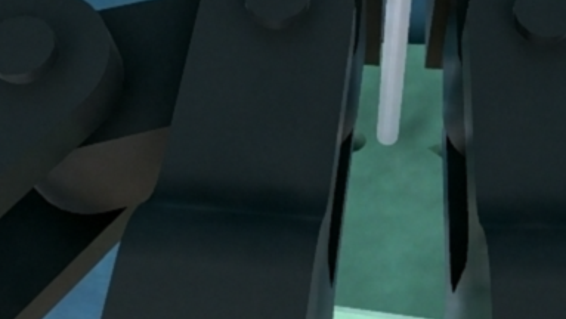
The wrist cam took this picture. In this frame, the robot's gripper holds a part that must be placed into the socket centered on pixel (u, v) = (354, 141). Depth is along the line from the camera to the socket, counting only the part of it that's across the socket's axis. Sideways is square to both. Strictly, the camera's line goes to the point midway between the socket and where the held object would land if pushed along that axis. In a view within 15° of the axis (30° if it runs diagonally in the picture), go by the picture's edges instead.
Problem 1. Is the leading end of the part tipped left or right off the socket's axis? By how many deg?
11° left

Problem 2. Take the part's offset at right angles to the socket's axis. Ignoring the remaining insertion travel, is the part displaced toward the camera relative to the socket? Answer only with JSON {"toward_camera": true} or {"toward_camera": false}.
{"toward_camera": true}

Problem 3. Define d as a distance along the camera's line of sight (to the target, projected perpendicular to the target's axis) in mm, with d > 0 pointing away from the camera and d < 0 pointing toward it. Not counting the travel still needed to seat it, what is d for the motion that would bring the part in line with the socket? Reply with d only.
5.2

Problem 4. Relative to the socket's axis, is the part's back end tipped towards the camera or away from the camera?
towards

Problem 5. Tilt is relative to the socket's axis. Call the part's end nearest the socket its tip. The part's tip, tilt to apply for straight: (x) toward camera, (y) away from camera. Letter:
x
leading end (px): x=387, y=137
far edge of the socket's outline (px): x=350, y=132
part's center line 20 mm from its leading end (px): x=391, y=86
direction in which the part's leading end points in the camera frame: [-0.09, 0.53, 0.84]
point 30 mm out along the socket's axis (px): x=314, y=49
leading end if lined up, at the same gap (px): x=349, y=131
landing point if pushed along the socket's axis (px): x=391, y=147
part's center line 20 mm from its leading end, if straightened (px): x=364, y=75
